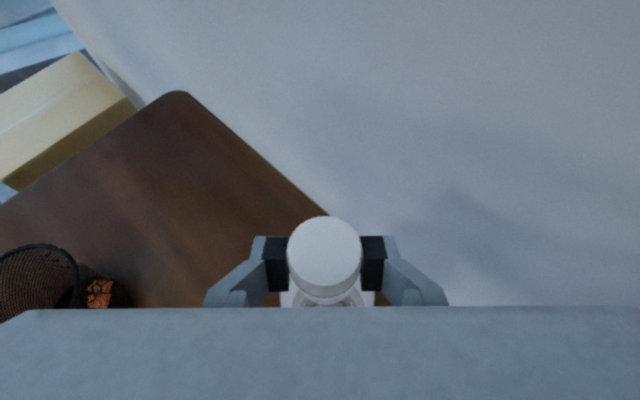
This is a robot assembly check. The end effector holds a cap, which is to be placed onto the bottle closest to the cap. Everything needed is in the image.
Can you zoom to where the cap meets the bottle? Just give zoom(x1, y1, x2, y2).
zoom(270, 210, 400, 340)
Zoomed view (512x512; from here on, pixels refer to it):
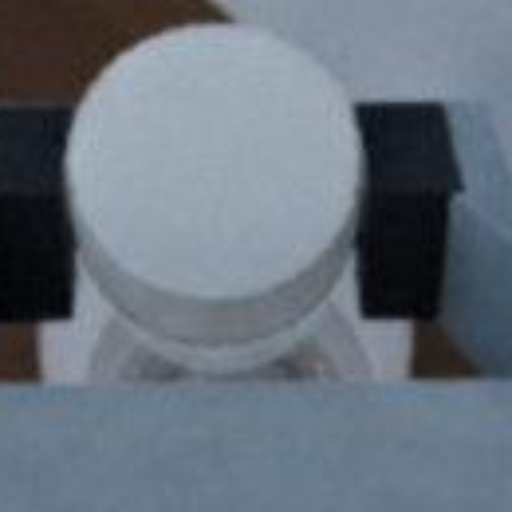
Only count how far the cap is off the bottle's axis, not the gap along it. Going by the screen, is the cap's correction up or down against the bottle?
The correction is up on the screen.
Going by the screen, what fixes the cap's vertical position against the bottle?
Bring it higher
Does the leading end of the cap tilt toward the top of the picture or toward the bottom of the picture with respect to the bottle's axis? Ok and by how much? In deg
down, 1 deg
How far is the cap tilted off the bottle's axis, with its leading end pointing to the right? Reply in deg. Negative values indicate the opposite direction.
-1
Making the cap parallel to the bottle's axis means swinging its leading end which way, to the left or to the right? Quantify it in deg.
right, 1 deg
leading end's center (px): (215, 209)
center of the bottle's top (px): (219, 241)
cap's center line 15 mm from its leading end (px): (214, 165)
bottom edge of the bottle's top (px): (220, 369)
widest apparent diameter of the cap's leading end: 279 px
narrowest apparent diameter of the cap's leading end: 269 px
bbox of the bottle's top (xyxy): [95, 124, 343, 368]
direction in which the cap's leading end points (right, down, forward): [0.01, 0.46, 0.89]
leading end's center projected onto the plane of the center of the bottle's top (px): (219, 274)
